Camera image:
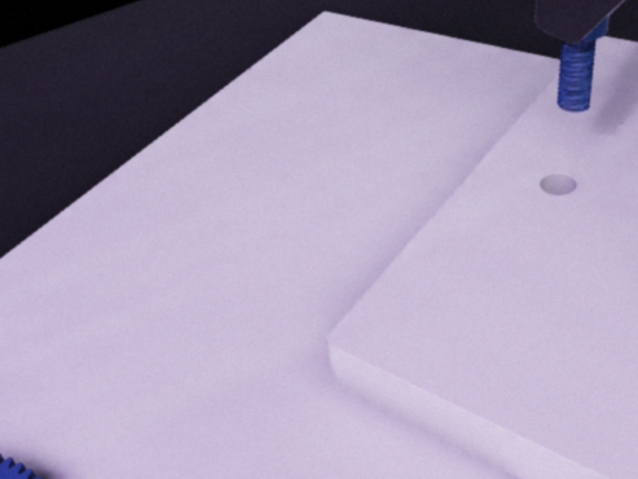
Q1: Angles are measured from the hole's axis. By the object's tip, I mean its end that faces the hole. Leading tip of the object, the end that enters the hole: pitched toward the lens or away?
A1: Toward the lens

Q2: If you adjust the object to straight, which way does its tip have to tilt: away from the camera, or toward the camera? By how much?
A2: Away from the camera, 5.6 degrees

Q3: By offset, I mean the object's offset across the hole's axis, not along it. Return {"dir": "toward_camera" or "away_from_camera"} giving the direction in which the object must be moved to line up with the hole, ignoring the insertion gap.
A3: {"dir": "toward_camera"}

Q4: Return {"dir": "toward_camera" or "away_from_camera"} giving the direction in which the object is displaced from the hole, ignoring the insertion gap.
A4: {"dir": "away_from_camera"}

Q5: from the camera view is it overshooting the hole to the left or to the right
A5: to the right

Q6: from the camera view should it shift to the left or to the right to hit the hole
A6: to the left

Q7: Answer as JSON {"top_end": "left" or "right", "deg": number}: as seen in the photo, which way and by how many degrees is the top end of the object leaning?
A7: {"top_end": "right", "deg": 2.1}
